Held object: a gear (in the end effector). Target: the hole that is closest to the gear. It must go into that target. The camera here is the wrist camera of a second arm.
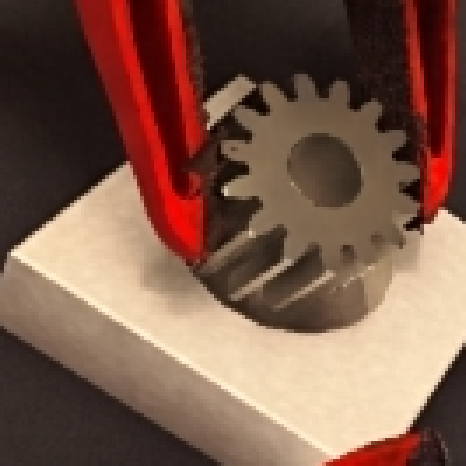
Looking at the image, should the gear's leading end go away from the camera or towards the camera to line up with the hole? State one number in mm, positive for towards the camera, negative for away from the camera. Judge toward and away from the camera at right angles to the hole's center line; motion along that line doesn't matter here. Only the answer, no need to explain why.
-1

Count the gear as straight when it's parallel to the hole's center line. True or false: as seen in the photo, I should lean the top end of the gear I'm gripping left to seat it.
True

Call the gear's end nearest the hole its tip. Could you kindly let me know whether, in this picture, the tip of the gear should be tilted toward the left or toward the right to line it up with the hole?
The tip should be tilted toward the right.

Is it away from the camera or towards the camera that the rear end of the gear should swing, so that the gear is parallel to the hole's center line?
Away
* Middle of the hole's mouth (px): (292, 247)
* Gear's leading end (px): (270, 212)
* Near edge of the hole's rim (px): (252, 322)
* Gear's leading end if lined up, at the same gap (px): (304, 225)
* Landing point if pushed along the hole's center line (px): (258, 234)
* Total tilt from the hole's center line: 20.1 degrees
